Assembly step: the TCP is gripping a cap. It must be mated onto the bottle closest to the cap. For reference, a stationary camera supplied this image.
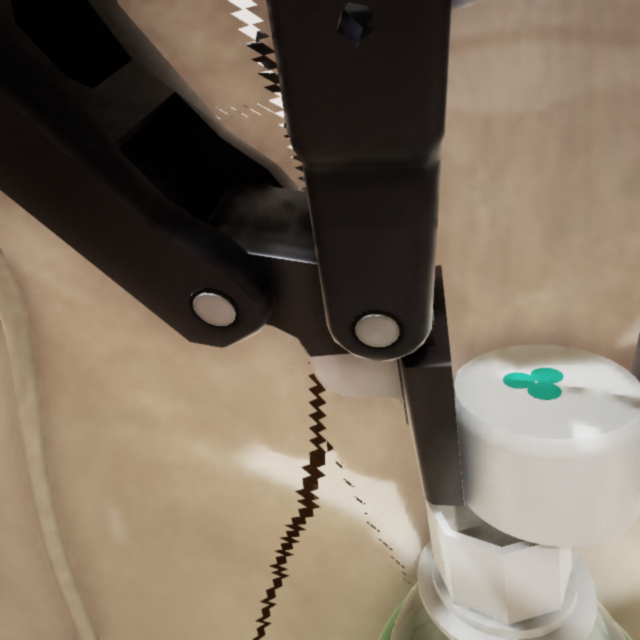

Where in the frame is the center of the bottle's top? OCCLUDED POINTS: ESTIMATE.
(495, 498)
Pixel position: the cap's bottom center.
(541, 475)
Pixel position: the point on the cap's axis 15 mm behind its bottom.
(541, 405)
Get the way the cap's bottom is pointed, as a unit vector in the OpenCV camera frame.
[0.18, 0.90, 0.39]
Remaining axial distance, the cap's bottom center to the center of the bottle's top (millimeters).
3.7 mm
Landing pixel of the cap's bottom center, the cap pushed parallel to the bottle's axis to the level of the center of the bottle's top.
(541, 492)
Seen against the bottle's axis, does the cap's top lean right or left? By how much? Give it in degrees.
right, 1.5 deg
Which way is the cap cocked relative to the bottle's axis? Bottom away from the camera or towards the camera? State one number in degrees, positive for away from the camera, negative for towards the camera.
4.0
